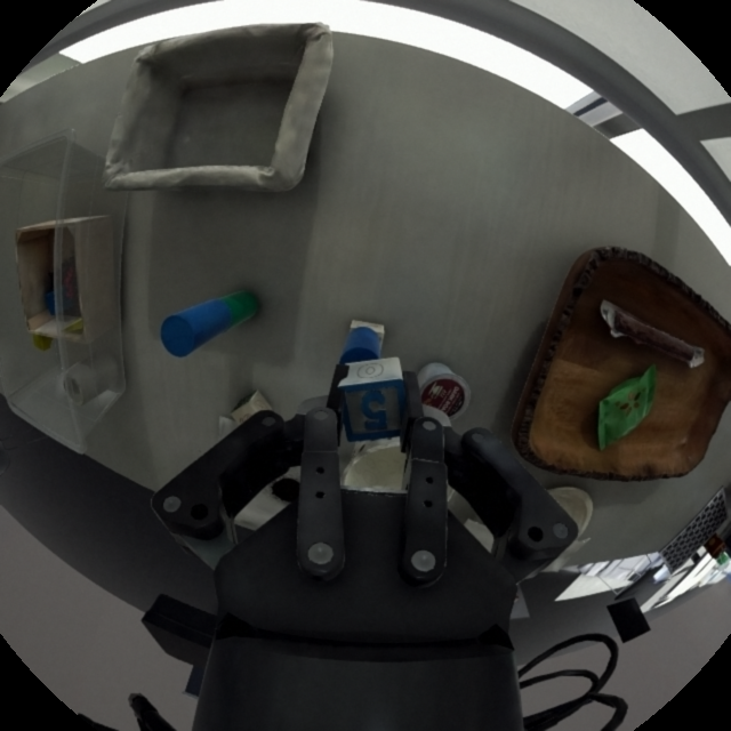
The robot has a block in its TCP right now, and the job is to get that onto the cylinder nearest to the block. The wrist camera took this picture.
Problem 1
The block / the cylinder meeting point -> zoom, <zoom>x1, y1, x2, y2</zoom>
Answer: <zoom>300, 300, 440, 440</zoom>
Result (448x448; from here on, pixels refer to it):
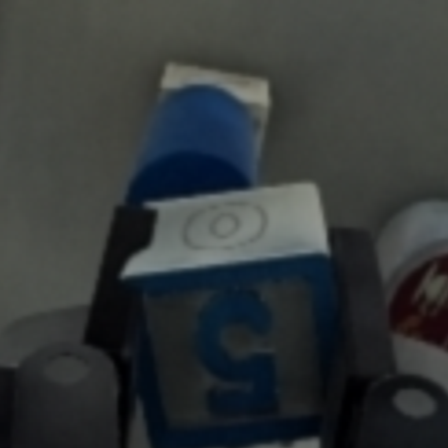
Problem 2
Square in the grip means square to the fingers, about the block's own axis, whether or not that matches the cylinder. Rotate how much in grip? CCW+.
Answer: -13°
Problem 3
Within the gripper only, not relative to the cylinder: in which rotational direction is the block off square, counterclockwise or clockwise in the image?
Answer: Counterclockwise
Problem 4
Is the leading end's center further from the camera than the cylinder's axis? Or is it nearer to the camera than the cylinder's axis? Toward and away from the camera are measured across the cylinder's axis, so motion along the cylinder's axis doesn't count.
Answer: nearer
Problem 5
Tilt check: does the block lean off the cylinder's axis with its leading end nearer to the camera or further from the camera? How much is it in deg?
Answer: 0°
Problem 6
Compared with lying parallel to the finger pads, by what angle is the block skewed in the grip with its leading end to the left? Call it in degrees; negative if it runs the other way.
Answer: 0
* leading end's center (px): (238, 275)
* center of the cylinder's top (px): (191, 214)
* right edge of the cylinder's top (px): (259, 218)
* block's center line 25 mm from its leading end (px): (238, 347)
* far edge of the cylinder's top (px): (187, 276)
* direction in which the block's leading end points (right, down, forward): [0.03, -0.36, 0.93]
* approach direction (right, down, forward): [0.03, -0.36, 0.93]
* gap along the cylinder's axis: 48.8 mm
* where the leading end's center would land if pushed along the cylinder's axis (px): (238, 178)
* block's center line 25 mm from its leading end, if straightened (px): (238, 347)
